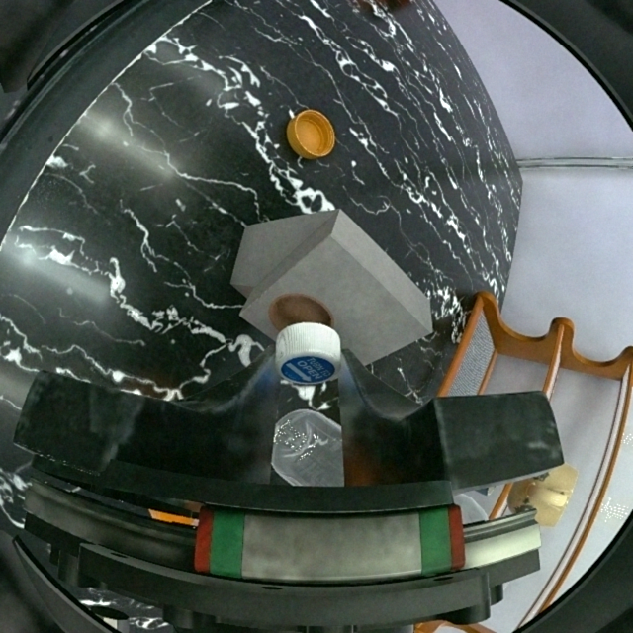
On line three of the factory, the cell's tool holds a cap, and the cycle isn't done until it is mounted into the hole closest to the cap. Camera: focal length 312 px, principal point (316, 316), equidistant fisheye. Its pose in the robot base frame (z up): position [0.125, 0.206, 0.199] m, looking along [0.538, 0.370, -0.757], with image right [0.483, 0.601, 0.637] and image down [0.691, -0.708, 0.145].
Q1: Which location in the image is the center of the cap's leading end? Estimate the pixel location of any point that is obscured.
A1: (308, 341)
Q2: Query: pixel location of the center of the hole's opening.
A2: (300, 319)
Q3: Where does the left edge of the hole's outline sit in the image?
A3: (271, 310)
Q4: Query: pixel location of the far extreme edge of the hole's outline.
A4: (295, 338)
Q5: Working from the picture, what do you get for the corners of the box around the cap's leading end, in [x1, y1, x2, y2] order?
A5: [276, 322, 339, 358]
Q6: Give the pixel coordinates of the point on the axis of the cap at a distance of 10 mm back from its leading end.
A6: (308, 359)
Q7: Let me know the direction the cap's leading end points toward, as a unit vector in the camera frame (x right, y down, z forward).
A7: [-0.01, -0.77, 0.63]
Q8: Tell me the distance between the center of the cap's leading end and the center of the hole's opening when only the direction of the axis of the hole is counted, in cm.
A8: 1.18
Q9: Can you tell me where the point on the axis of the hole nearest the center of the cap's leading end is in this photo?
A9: (295, 336)
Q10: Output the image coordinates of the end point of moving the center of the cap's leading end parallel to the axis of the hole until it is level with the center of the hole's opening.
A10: (313, 324)
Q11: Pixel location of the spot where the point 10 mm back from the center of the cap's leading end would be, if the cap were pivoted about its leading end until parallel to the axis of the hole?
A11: (303, 357)
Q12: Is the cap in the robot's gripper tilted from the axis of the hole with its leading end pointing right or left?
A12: left
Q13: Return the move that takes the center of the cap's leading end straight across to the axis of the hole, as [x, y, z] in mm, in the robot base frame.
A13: [-5.1, -2.2, -3.8]
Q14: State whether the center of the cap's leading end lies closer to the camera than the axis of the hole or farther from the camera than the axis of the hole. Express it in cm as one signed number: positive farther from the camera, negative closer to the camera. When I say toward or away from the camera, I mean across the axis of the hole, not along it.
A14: 0.08
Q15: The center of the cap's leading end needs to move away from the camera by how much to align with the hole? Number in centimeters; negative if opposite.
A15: -0.08
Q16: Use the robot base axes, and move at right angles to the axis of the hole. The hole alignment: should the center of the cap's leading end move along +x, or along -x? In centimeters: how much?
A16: 0.51 cm -x
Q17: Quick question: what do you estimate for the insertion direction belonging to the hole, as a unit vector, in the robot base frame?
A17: [0.00, 0.86, -0.51]
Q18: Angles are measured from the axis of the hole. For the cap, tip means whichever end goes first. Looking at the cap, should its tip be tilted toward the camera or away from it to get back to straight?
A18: away
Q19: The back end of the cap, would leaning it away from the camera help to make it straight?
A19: No
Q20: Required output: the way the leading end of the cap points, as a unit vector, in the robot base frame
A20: [-0.20, 0.78, -0.60]
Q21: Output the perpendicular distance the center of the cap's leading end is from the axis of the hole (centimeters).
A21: 0.67
